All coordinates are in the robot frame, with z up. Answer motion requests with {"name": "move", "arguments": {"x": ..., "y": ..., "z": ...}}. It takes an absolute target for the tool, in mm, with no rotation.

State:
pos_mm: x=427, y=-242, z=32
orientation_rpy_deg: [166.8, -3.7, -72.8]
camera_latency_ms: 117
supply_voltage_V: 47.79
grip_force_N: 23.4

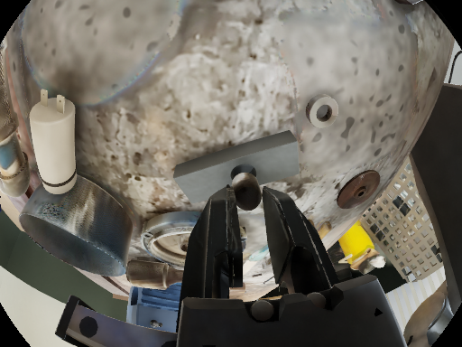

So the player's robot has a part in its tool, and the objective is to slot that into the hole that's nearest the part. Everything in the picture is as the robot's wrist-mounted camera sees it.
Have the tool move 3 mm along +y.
{"name": "move", "arguments": {"x": 427, "y": -239, "z": 32}}

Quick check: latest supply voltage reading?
47.79 V
